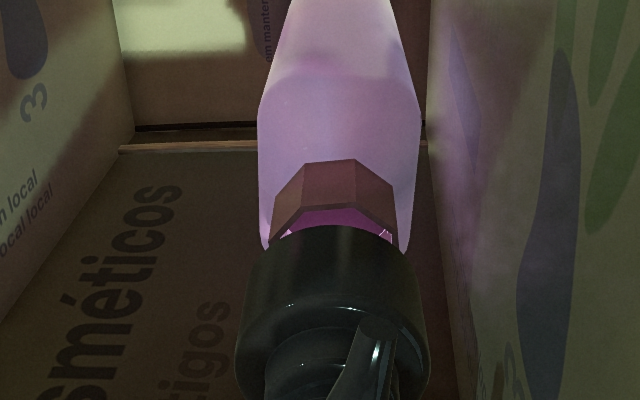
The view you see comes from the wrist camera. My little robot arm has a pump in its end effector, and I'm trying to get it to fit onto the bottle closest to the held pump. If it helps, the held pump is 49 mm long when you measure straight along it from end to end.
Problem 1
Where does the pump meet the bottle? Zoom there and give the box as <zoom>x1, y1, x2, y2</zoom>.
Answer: <zoom>190, 120, 470, 400</zoom>
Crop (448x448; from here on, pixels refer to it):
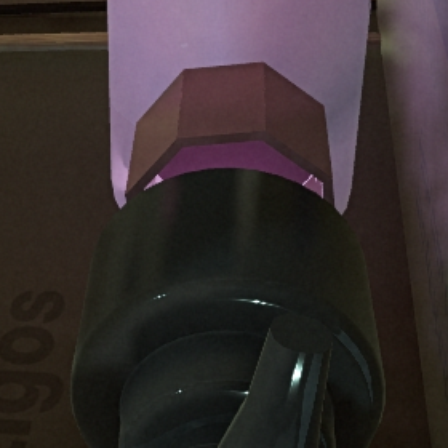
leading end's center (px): [228, 284]
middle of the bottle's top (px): [232, 222]
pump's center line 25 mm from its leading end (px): [227, 428]
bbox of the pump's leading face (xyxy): [90, 167, 366, 387]
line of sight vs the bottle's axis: 35°
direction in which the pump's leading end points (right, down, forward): [0.02, -0.51, 0.86]
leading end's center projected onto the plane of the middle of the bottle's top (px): [228, 233]
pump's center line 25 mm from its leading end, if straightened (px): [225, 428]
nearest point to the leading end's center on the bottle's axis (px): [231, 273]

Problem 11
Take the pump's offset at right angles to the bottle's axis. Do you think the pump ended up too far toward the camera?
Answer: No

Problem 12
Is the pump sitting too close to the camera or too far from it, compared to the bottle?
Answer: Too far

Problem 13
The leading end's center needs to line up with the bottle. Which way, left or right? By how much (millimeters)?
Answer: right, 0.4 mm

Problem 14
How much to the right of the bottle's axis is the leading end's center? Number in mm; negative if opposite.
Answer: -0.4

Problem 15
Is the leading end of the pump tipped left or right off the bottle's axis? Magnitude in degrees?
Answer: 0°
